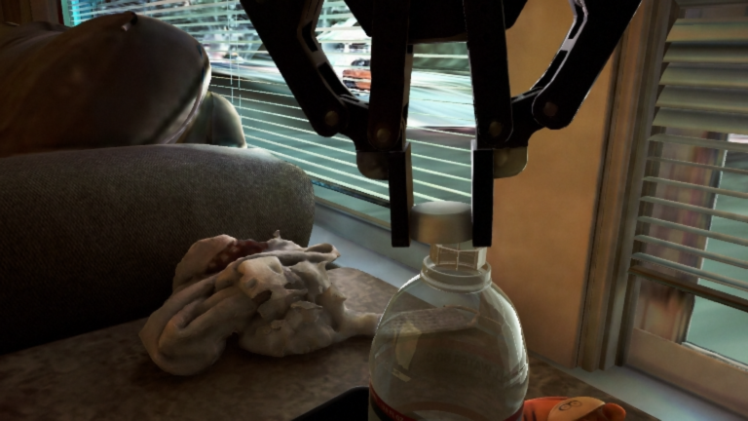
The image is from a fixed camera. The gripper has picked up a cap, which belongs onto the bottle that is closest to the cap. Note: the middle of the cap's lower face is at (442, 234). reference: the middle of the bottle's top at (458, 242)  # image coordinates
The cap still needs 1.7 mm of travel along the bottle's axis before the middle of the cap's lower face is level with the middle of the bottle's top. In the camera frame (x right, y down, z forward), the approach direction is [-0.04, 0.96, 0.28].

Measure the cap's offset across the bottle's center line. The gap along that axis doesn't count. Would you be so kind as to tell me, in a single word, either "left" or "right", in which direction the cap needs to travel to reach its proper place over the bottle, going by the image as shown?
right
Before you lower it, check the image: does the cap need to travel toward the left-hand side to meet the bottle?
No
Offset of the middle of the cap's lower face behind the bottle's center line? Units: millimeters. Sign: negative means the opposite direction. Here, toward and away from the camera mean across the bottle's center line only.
+3
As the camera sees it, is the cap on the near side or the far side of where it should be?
the far side
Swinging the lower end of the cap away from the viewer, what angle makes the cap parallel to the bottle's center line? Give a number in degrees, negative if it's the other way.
+2
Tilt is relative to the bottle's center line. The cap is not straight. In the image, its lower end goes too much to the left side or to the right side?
right
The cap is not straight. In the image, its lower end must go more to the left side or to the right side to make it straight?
left
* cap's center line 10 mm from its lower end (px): (441, 209)
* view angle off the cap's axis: 74°
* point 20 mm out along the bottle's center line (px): (463, 192)
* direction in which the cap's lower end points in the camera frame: [0.05, 0.97, 0.23]
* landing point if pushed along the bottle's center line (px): (442, 238)
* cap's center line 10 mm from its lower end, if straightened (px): (444, 210)
